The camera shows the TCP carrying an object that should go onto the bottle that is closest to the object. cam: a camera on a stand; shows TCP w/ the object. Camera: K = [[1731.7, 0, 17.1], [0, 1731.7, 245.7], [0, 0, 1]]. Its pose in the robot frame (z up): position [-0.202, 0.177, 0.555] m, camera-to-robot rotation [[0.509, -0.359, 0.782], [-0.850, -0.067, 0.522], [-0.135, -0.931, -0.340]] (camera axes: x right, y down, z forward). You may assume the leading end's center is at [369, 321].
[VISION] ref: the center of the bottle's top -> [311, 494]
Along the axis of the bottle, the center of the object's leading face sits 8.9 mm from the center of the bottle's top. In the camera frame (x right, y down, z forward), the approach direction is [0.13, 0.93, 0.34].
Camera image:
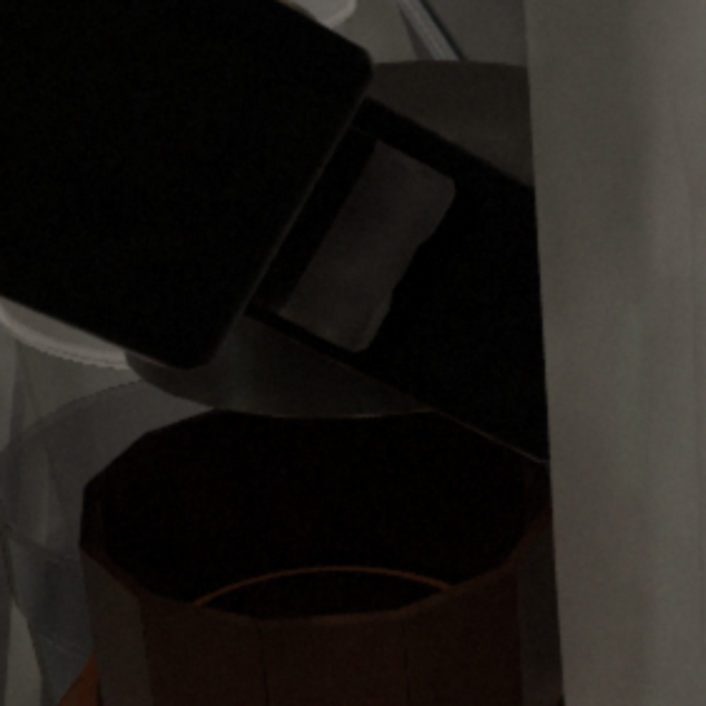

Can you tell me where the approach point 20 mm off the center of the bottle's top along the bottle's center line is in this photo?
[294, 310]
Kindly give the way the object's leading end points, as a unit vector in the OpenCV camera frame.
[0.15, 0.95, 0.28]
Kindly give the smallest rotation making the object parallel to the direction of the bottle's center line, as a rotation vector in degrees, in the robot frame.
[3, -3, 0]
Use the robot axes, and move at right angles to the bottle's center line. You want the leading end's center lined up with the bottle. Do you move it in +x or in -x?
-x
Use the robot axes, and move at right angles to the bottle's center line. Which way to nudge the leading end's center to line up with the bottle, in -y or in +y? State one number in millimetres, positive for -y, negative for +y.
1.7
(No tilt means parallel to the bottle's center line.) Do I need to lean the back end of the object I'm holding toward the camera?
Yes.
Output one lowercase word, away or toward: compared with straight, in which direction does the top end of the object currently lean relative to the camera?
away
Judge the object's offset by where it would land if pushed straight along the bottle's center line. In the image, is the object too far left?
No
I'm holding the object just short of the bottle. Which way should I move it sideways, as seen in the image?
Left.
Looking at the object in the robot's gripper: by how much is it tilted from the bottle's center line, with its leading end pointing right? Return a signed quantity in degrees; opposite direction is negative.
1.4
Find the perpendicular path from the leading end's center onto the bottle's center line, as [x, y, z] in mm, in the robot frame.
[-22.9, -1.7, 0.0]
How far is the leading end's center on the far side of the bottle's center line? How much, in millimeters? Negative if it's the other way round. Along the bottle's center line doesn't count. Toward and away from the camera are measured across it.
21.7
